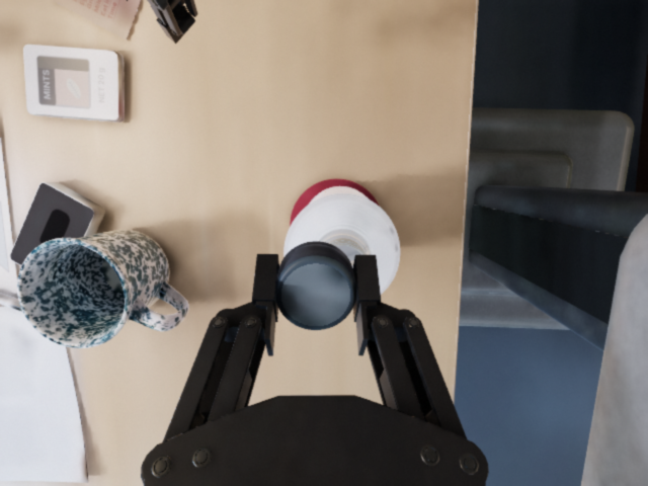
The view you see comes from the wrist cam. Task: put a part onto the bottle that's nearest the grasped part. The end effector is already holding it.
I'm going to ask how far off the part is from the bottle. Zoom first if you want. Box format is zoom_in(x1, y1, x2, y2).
zoom_in(270, 210, 430, 370)
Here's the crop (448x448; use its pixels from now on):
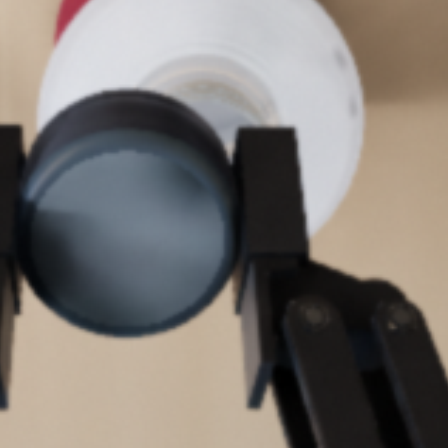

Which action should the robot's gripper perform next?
Tilt the part's tail end 3° left and 8° toward the top of the picture, pivoting on its leading end. Move the part 11.3 mm right and 2.9 mm toward the bottom of the picture. Then slide it straight on.

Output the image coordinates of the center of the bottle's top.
[202, 166]

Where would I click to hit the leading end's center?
[127, 187]

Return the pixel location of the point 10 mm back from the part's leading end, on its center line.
[127, 216]

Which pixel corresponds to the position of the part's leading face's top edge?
[127, 87]

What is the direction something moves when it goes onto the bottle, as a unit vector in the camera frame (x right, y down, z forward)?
[0.04, -0.18, 0.98]

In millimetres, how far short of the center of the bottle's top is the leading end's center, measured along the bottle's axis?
Can't tell exactly when looking along the axis: about 14 to 33 mm. A side view would help.

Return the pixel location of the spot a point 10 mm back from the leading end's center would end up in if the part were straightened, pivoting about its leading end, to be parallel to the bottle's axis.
[123, 206]

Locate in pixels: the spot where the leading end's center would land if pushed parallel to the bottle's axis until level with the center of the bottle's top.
[136, 148]
